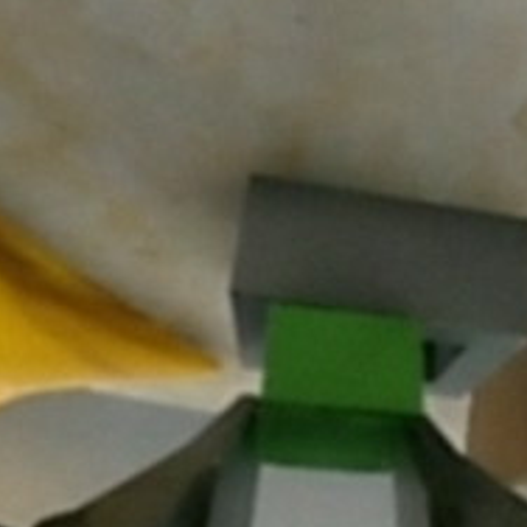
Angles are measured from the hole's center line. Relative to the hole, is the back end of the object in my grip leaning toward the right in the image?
Yes

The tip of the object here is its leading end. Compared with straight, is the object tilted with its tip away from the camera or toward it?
It's tilted with its tip away from the camera.

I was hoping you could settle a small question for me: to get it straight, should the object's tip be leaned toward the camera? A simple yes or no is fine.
Yes

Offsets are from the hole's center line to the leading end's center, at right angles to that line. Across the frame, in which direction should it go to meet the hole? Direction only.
right

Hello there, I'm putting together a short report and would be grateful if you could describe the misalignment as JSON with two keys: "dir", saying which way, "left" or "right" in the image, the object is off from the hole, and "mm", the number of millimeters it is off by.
{"dir": "left", "mm": 12.2}

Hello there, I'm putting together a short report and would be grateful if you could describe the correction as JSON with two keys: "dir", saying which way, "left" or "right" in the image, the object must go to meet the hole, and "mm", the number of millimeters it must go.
{"dir": "right", "mm": 12.2}

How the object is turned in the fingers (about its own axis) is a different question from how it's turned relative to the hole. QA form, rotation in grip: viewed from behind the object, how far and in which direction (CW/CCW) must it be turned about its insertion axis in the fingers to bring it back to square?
9° CCW

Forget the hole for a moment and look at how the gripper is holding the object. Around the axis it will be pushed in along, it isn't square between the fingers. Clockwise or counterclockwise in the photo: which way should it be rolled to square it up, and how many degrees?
counterclockwise, 9 degrees

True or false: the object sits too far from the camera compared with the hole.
False

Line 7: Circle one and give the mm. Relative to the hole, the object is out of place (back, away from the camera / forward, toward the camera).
Forward, toward the camera, 16.8 mm

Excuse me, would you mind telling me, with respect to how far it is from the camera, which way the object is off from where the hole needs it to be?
Too near the camera
